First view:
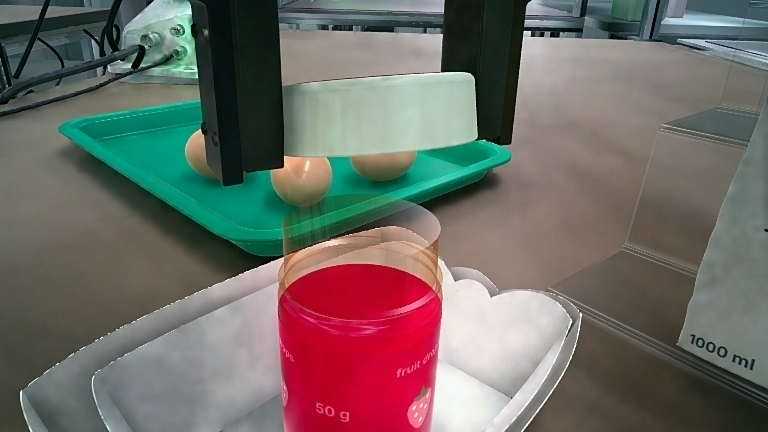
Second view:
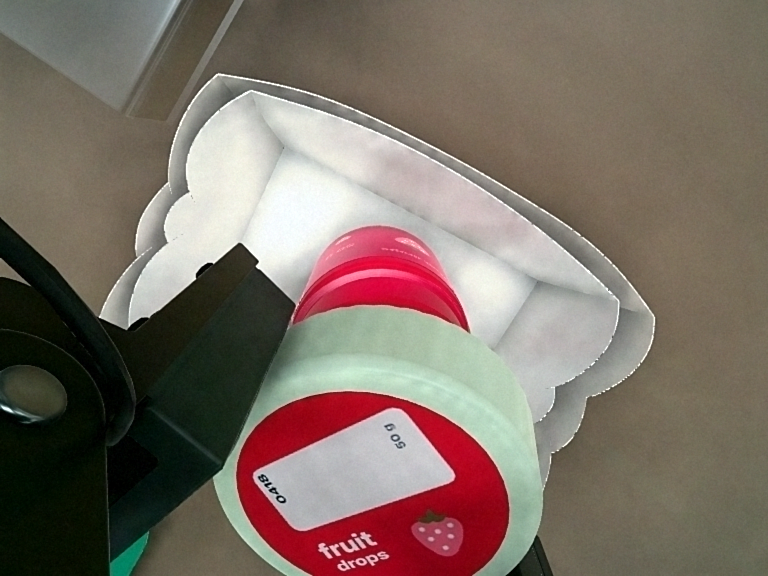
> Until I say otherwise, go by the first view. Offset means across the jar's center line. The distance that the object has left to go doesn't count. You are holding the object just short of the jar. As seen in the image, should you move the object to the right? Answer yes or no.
No

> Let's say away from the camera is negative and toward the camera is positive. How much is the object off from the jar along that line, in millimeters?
+1.1 mm

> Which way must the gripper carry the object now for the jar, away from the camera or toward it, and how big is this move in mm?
Away from the camera, 1.1 mm.

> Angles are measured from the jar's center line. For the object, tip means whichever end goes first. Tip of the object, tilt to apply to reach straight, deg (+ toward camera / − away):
-12.1°

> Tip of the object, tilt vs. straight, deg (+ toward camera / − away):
12.1°

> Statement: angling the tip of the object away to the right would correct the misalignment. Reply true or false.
false

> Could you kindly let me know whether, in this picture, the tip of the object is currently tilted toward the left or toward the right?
The tip is tilted toward the right.
